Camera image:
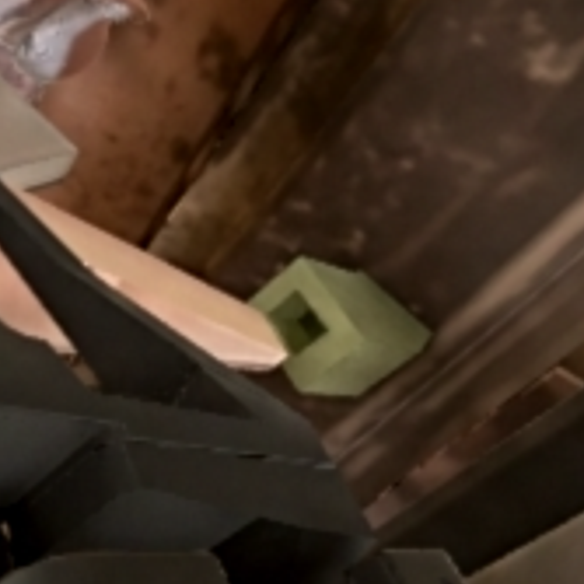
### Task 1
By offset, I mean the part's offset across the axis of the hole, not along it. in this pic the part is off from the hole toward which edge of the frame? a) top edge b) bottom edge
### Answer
b

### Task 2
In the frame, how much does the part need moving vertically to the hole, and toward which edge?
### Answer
7.8 mm, toward the top edge

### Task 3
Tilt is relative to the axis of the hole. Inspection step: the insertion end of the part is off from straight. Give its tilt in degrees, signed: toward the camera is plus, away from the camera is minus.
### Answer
3°

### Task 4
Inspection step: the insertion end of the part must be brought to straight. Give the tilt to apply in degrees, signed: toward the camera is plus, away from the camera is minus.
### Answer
-3°

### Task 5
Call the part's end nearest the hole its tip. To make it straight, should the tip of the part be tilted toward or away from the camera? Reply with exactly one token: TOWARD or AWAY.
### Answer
AWAY

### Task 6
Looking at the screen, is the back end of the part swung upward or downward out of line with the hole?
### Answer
upward

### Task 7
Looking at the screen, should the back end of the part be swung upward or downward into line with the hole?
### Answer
downward

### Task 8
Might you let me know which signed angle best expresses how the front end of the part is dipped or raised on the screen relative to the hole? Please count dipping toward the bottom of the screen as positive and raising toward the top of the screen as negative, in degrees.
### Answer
+3°
